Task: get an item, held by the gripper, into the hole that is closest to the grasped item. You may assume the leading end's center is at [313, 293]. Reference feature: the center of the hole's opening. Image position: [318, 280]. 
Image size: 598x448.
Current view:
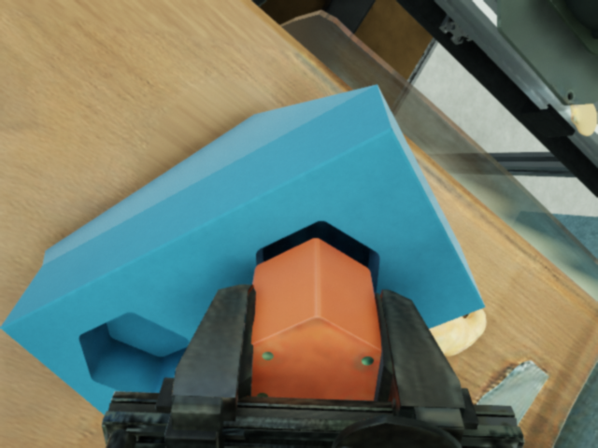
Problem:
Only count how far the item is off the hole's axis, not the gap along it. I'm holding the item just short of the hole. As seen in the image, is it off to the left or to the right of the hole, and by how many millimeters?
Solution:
To the left, 1.9 mm

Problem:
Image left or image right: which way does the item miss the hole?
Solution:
Image left

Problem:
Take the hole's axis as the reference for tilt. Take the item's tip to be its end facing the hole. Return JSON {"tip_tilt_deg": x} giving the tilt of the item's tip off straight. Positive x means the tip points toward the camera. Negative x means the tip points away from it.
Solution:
{"tip_tilt_deg": -3}

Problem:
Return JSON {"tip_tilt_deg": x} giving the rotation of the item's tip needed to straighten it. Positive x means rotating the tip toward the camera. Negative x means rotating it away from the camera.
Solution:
{"tip_tilt_deg": 3}

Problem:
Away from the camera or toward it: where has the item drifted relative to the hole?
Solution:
Away from it

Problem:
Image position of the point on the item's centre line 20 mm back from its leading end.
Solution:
[313, 333]

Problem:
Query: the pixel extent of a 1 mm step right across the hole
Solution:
3.0

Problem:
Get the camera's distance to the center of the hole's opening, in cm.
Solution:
18.3 cm

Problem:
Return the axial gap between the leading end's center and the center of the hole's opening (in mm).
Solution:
2.0

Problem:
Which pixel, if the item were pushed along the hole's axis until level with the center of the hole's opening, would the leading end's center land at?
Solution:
[313, 289]
